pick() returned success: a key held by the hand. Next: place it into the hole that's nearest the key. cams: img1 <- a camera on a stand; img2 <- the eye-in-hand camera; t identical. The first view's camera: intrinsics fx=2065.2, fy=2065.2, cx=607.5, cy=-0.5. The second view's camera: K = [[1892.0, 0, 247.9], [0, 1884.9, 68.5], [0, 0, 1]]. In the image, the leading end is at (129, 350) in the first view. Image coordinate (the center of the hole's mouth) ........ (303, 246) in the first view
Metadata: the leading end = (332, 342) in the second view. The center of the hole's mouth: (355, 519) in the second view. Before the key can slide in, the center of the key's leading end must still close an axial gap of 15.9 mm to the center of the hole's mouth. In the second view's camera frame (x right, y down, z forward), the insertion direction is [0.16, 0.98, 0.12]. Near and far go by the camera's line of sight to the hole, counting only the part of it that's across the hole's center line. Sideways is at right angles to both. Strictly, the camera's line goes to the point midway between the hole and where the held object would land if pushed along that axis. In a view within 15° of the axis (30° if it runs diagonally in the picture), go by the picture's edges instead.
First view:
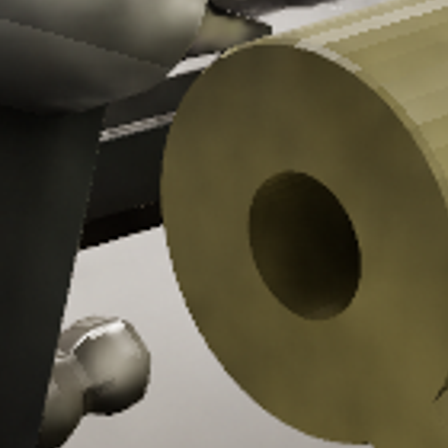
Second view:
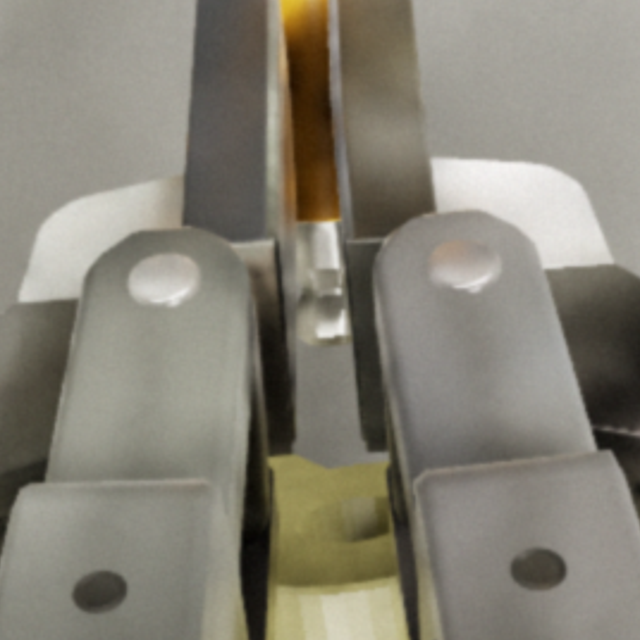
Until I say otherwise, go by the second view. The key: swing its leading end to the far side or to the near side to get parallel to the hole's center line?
far side
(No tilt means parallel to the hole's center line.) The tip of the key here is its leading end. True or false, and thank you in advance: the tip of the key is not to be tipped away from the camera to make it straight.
False
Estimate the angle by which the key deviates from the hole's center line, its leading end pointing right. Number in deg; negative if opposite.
-5
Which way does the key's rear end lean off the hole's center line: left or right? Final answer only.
right
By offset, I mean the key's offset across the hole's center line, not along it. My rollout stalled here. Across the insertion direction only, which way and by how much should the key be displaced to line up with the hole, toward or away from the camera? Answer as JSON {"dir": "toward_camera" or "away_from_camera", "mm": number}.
{"dir": "toward_camera", "mm": 2}
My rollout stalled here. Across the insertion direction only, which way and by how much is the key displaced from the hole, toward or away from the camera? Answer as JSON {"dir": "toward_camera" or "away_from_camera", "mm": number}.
{"dir": "away_from_camera", "mm": 2}
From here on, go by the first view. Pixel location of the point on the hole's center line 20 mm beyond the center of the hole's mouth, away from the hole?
(75, 341)
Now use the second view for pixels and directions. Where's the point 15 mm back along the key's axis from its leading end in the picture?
(319, 176)
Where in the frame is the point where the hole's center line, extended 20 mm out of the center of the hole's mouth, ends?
(320, 305)
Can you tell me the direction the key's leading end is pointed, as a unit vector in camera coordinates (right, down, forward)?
[0.08, 1.00, 0.03]
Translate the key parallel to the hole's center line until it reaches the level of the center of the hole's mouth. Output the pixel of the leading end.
(359, 510)
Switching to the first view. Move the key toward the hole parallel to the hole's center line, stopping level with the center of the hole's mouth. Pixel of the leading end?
(305, 274)
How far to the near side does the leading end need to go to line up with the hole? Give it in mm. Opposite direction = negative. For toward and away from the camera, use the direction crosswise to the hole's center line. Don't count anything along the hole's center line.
1
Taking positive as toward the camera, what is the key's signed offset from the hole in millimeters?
-1 mm
